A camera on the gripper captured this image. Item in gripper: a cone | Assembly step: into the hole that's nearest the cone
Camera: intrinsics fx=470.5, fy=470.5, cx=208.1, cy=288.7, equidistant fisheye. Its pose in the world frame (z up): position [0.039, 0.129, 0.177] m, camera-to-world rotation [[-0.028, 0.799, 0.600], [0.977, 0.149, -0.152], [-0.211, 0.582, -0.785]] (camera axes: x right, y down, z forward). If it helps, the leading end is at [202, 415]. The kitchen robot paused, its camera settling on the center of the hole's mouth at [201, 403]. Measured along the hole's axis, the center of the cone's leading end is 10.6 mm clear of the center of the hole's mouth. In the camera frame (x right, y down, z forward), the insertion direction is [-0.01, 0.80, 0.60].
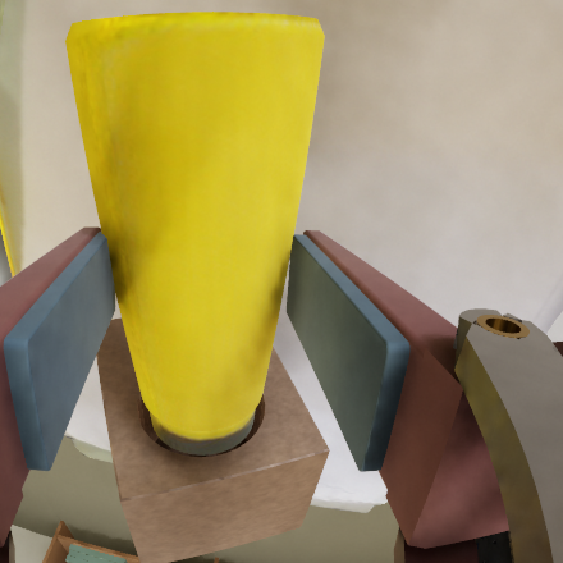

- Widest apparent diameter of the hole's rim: 128 px
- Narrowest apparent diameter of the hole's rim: 98 px
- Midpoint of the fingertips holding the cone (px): [201, 271]
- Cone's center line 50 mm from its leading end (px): [199, 277]
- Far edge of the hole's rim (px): [200, 358]
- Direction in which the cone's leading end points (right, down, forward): [0.01, 0.85, 0.52]
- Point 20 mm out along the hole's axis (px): [200, 364]
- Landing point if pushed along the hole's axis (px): [202, 434]
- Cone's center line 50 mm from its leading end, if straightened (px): [201, 287]
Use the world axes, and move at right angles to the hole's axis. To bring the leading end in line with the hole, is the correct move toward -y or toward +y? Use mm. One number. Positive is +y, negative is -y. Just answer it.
-3.6
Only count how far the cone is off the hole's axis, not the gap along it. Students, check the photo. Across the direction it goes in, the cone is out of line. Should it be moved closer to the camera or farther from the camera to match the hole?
Farther
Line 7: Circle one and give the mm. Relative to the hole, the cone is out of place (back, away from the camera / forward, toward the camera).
Forward, toward the camera, 13.6 mm
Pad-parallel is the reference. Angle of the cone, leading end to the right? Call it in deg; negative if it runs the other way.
2.1
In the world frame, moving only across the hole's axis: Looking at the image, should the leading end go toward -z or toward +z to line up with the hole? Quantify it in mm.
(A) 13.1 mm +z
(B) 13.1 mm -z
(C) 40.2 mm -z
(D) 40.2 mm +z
B
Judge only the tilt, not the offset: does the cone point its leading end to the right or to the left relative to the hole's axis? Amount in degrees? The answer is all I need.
Right, 0.7°
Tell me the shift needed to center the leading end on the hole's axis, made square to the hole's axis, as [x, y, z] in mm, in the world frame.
[0.1, -3.6, -13.1]
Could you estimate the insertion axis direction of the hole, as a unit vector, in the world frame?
[1.00, 0.02, 0.00]
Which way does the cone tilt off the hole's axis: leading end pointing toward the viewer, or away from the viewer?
Toward
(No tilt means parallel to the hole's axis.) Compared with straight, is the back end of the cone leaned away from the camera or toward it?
Away from the camera
